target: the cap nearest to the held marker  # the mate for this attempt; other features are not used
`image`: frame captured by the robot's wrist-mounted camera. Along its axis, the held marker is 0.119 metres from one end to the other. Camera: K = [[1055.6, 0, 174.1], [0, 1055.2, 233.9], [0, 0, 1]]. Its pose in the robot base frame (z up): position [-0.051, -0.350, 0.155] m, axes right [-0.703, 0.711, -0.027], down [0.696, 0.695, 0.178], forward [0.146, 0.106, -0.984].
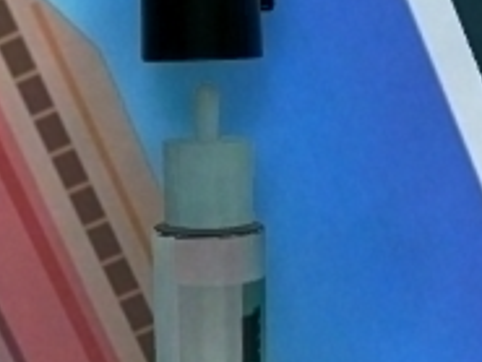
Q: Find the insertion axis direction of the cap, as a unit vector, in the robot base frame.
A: [-0.69, -0.73, 0.00]

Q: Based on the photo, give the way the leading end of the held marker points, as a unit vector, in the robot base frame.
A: [-0.69, -0.72, 0.00]

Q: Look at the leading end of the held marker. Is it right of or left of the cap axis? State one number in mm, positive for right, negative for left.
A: 0

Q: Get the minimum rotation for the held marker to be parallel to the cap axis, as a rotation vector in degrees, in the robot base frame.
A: [0, 0, 1]

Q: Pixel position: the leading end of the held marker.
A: (206, 82)

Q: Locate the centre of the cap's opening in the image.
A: (202, 59)

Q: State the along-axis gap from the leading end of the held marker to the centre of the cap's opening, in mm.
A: 3

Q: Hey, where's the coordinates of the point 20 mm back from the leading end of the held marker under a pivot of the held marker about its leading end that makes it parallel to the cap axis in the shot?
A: (210, 226)
